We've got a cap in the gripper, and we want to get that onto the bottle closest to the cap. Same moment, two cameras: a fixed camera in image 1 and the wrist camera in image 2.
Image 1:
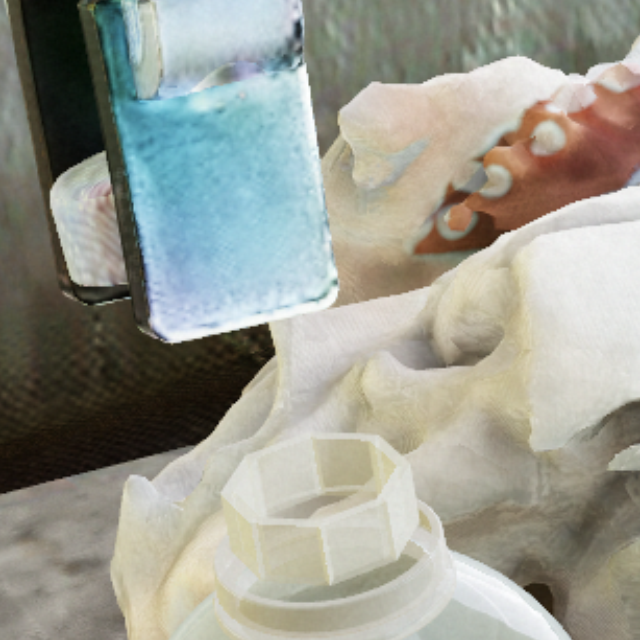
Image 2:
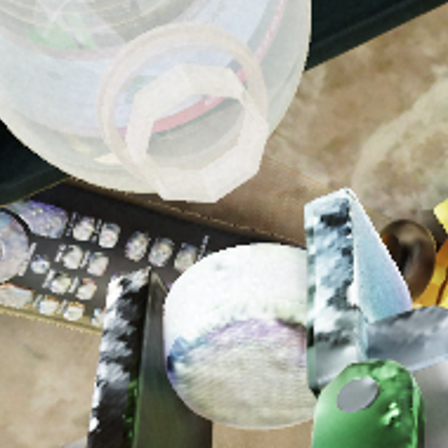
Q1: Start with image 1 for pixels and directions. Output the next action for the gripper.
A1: Swing the cap's back end 6 degrees to the right and 15 degrees toward the viewer, pivoting on its leading end. Shift the cap 9.2 mm to the right. Then slide it straight on.
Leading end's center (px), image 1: (188, 244)
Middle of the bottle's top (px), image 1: (315, 478)
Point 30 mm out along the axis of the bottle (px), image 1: (273, 244)
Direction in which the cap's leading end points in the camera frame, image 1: [0.29, 0.93, 0.23]
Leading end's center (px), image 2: (260, 312)
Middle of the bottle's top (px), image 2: (202, 145)
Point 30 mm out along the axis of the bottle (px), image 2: (255, 253)
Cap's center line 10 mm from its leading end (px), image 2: (263, 367)
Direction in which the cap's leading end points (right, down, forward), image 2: [-0.06, -0.61, 0.79]
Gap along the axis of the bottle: 31.2 mm
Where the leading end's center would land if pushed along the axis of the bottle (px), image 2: (206, 195)
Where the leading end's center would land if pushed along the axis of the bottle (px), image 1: (234, 487)
